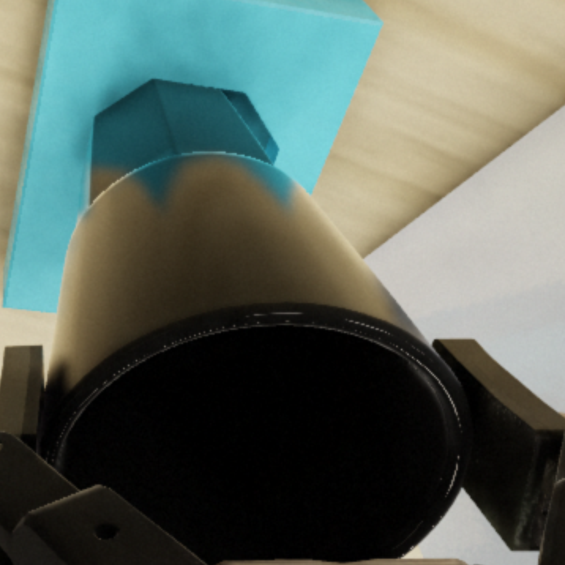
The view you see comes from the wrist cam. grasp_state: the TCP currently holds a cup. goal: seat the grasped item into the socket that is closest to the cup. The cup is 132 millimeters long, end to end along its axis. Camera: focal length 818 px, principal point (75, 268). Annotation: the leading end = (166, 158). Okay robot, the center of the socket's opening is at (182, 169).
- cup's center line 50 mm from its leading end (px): (188, 243)
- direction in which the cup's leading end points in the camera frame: [-0.02, -0.55, 0.83]
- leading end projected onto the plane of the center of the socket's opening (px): (164, 152)

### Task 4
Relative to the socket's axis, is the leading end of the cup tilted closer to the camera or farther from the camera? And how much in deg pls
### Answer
farther, 4.3°

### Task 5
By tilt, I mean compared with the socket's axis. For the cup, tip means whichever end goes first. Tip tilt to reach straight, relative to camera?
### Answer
4.3° toward the camera.

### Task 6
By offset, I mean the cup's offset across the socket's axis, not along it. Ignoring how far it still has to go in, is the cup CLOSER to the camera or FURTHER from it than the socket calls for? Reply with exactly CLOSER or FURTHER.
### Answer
CLOSER

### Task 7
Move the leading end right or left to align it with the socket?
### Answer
right

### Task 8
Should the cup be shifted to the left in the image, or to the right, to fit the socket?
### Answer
It should be shifted to the right.
